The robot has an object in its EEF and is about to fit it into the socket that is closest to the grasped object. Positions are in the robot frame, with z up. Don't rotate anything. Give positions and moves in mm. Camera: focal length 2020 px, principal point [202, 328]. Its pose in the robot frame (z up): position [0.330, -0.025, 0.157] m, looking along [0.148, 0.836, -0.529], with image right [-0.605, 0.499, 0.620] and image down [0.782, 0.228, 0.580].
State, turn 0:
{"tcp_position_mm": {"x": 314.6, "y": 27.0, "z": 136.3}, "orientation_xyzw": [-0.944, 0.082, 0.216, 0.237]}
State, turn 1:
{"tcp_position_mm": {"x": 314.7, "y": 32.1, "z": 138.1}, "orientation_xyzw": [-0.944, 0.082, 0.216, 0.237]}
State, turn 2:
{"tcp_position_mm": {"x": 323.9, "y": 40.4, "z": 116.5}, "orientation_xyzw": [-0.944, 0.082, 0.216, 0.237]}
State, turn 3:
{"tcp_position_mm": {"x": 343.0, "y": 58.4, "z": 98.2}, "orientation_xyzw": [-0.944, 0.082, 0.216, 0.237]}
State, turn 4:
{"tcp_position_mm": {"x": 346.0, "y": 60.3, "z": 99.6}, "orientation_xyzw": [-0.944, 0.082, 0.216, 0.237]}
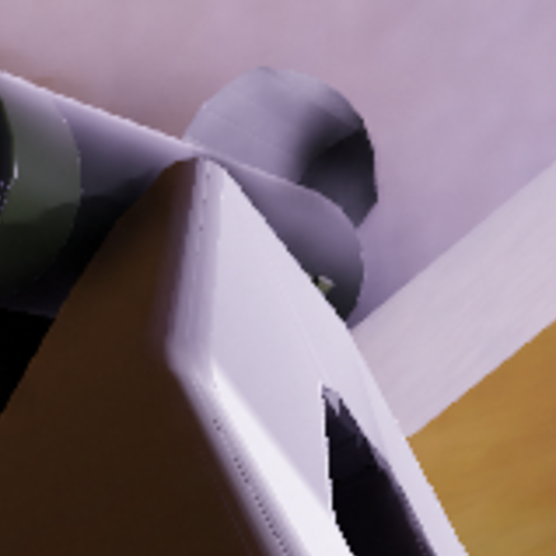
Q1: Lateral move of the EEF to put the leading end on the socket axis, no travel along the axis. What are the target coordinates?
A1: {"x": 342.0, "y": 58.8, "z": 94.2}

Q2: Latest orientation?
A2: [-0.944, 0.082, 0.216, 0.237]

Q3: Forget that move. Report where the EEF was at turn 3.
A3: {"x": 343.0, "y": 58.4, "z": 98.2}
